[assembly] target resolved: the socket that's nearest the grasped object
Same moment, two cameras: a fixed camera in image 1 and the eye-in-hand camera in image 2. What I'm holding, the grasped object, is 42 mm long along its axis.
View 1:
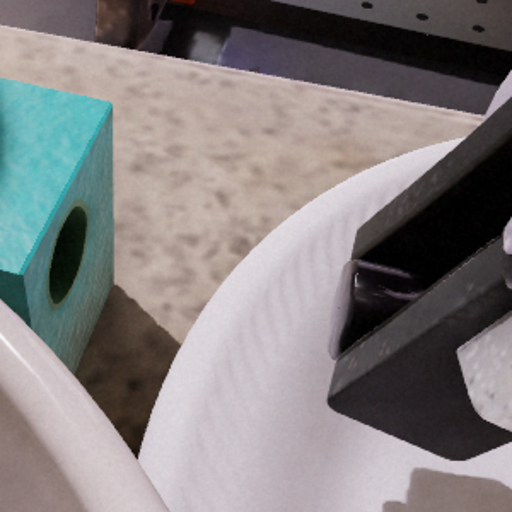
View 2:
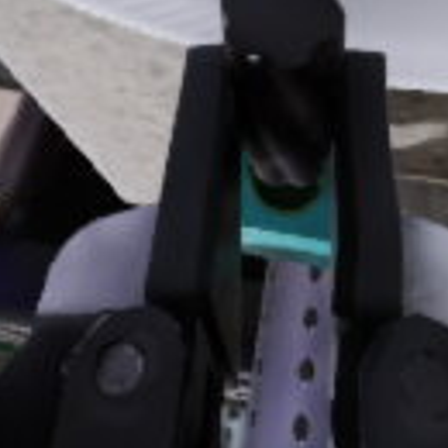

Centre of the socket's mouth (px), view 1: (68, 255)
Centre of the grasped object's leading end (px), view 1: (334, 306)
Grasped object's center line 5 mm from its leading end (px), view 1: (369, 316)
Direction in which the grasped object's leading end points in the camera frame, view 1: [-0.96, -0.27, 0.12]
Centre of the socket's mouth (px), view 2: (285, 171)
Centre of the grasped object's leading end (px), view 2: (287, 143)
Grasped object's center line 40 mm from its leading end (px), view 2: (274, 12)
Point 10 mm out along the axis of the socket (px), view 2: (283, 156)
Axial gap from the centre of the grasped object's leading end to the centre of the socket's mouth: 42.6 mm
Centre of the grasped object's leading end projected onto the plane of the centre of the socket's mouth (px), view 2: (297, 214)
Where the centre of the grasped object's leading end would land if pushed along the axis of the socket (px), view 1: (55, 236)
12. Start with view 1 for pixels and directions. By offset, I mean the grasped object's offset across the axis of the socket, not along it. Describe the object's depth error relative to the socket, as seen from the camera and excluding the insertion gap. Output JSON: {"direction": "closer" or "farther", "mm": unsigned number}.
{"direction": "closer", "mm": 9.4}
